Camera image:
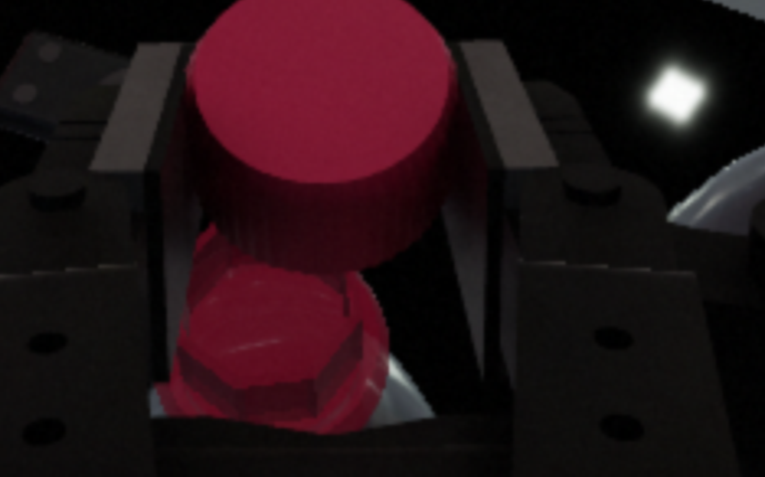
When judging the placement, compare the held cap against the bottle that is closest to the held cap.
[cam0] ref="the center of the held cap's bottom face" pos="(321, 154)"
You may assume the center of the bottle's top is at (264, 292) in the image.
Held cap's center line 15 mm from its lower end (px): (321, 78)
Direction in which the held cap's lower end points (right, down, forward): [0.01, 0.69, 0.73]
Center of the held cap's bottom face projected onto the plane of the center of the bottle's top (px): (324, 248)
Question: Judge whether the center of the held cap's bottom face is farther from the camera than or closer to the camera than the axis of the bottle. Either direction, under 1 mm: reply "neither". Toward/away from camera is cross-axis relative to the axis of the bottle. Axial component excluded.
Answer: Farther
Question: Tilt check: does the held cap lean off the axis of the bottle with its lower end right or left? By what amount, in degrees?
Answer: Left, 0.6°
